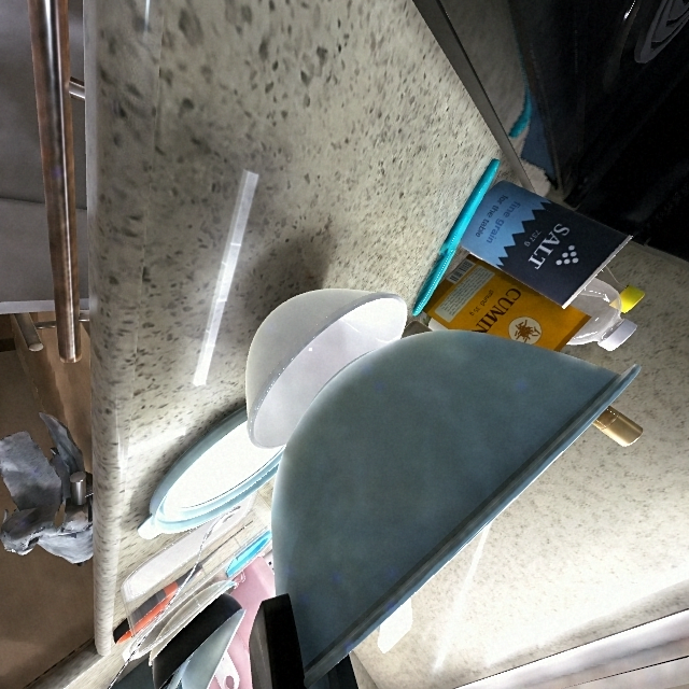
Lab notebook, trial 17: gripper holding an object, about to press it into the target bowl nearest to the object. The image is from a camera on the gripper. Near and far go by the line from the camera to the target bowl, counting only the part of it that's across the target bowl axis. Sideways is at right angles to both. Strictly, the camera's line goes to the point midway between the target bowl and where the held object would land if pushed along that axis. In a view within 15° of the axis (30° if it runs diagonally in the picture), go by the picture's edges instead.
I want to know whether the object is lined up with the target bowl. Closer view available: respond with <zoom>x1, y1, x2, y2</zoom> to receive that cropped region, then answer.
<zoom>170, 260, 540, 630</zoom>
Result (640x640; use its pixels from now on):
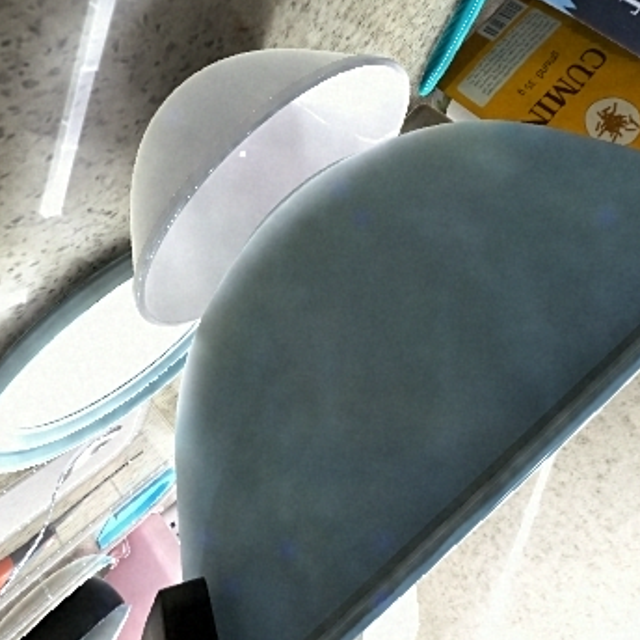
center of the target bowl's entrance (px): (288,202)
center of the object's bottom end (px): (328,238)
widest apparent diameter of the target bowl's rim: 338 px
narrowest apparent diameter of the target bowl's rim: 121 px
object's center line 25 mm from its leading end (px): (374,292)
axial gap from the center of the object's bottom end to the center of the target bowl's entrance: 21.8 mm
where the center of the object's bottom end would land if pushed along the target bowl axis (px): (287,197)
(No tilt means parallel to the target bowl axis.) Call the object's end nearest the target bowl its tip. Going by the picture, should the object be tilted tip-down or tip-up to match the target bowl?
tip-down
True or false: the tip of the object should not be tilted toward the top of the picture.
True
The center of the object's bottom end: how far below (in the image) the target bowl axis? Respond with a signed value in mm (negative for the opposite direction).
-1.2
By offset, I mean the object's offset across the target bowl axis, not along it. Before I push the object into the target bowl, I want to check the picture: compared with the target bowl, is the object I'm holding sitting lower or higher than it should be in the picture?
higher
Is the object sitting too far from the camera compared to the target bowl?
No
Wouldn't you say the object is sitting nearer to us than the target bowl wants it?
Yes
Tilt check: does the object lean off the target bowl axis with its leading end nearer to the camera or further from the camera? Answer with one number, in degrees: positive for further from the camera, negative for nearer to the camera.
11
